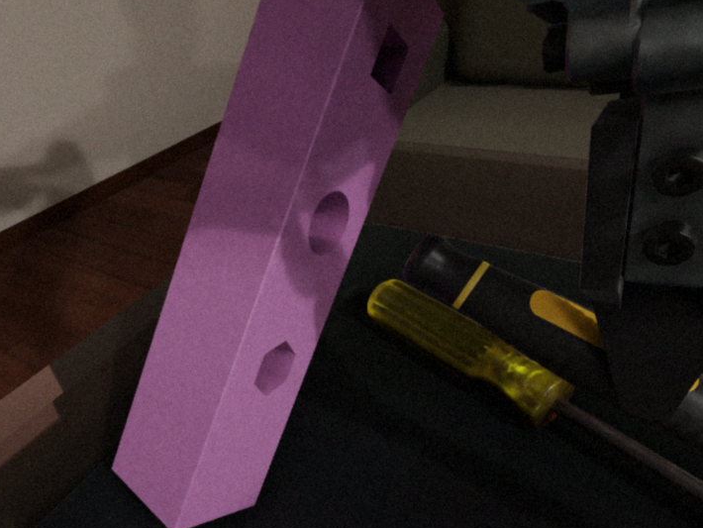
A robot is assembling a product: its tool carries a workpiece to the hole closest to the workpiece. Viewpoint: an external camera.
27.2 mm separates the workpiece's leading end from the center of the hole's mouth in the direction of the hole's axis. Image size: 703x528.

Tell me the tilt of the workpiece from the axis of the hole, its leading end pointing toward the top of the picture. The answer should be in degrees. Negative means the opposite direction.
+12
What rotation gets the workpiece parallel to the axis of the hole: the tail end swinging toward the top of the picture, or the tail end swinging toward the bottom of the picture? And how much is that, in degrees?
12° up
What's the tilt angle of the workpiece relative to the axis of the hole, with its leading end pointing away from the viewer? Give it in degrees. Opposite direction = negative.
-16
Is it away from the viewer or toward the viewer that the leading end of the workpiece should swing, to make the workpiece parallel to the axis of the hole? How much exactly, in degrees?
16° away
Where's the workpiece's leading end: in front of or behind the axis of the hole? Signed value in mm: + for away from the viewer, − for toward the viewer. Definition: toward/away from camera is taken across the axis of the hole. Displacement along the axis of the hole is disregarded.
-3.9
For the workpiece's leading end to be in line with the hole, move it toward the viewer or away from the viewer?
Away
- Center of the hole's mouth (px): (329, 224)
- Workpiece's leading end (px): (413, 253)
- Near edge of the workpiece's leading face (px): (409, 254)
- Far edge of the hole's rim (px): (345, 229)
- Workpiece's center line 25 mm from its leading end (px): (516, 311)
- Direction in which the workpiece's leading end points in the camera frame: [-0.77, -0.54, 0.35]
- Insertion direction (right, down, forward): [-0.68, -0.37, 0.63]
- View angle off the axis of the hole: 57°
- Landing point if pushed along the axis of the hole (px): (321, 224)
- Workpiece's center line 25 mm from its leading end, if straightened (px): (526, 289)
